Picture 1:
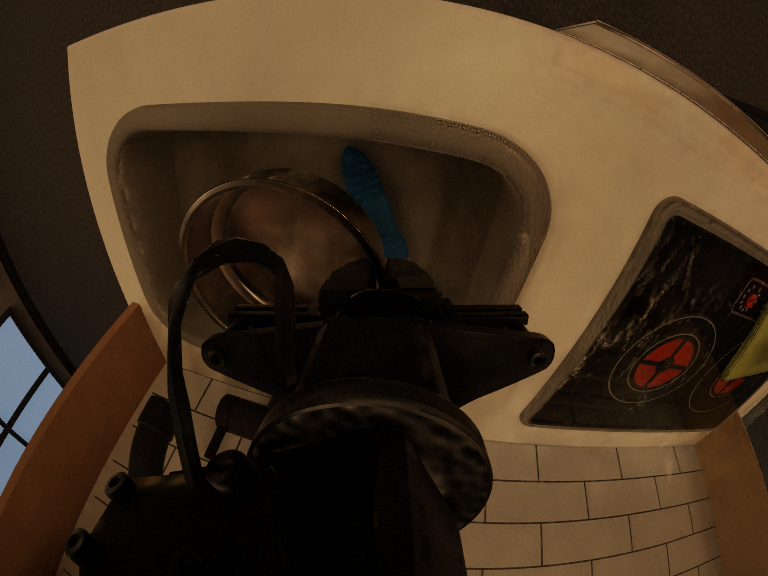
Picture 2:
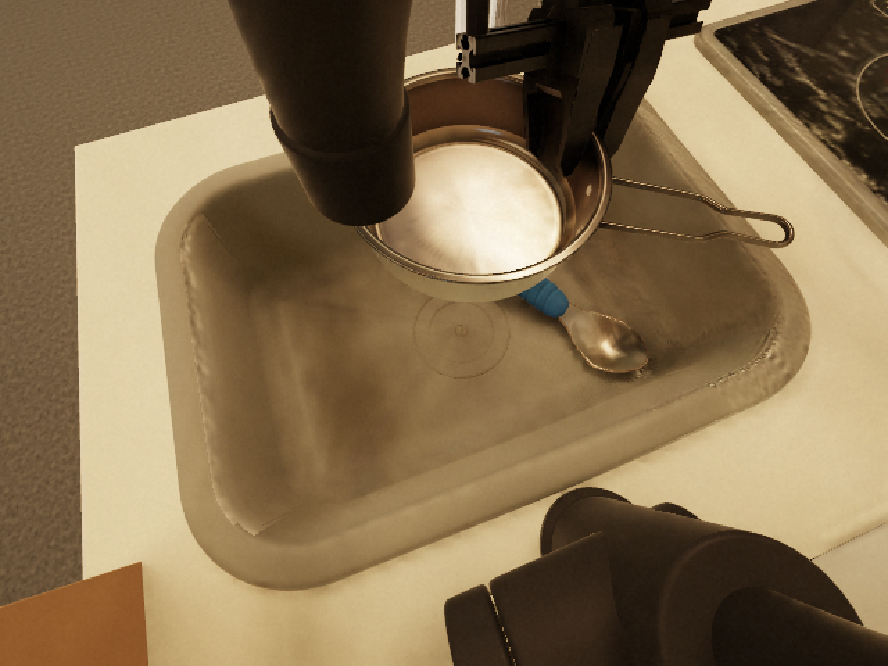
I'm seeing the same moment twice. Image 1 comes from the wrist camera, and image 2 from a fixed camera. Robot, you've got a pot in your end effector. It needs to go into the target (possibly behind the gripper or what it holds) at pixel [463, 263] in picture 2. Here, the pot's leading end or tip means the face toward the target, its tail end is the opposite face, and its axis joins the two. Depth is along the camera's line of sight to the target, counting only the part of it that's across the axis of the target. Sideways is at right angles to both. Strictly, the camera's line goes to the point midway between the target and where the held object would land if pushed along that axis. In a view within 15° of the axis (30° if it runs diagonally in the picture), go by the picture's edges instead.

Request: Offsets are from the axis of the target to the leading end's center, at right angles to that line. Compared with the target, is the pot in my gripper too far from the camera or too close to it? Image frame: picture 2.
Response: It's too far from the camera.
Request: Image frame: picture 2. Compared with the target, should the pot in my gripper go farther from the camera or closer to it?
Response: It should go closer to the camera.
